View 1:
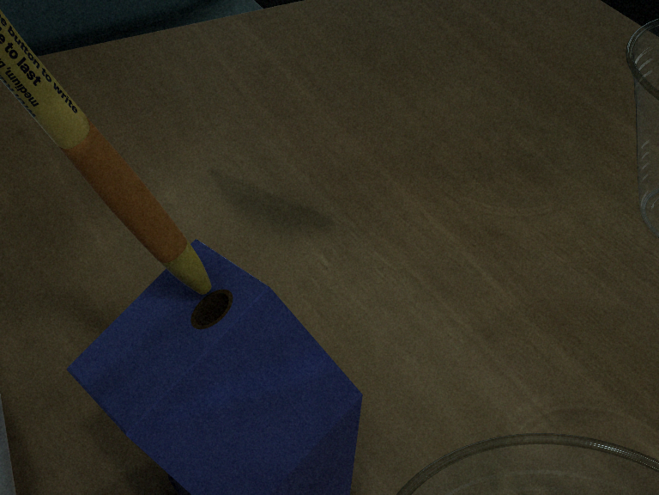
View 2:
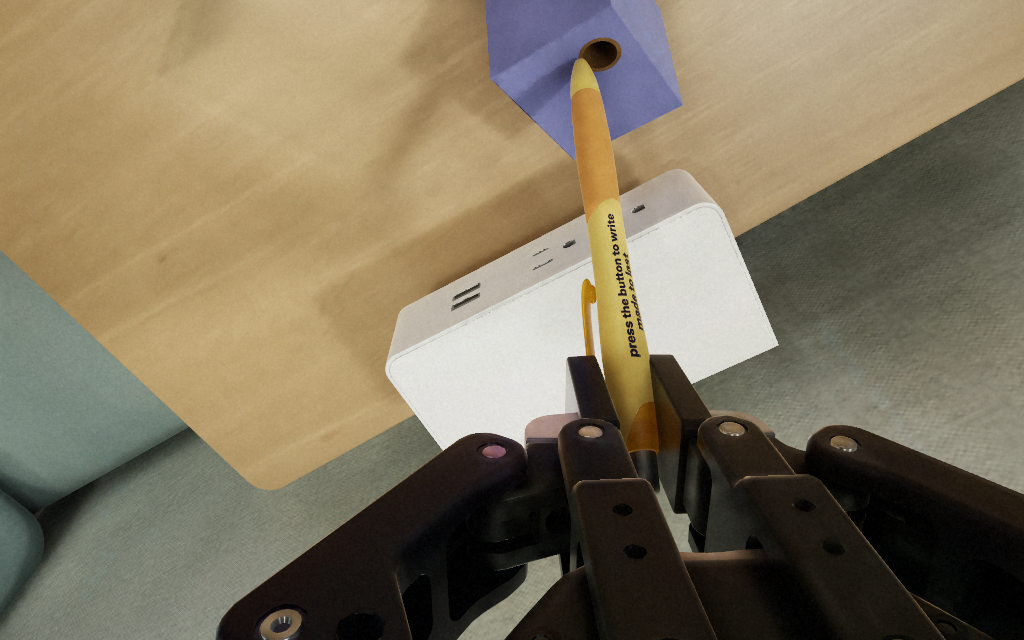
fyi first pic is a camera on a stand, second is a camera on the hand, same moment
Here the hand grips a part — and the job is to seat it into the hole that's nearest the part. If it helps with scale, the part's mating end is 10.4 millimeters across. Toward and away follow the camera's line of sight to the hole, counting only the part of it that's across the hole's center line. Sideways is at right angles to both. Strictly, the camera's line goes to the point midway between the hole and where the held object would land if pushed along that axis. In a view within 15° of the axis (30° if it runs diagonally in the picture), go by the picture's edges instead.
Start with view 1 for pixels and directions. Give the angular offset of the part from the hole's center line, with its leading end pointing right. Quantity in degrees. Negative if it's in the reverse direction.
-2

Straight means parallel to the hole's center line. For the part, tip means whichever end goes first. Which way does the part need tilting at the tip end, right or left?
Right

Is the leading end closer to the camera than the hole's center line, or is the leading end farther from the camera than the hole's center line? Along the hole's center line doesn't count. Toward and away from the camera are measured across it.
Farther
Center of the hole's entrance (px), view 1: (211, 309)
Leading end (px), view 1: (205, 289)
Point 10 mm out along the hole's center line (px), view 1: (190, 285)
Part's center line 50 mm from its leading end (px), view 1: (95, 159)
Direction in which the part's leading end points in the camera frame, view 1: [0.49, 0.67, 0.57]
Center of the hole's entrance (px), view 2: (599, 55)
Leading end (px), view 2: (580, 63)
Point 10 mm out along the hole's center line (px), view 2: (603, 77)
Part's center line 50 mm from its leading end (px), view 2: (598, 185)
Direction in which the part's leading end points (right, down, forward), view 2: [-0.06, -0.87, 0.48]
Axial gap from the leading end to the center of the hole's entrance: 2.1 mm
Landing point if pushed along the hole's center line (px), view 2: (579, 58)
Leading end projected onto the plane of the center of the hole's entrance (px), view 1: (210, 294)
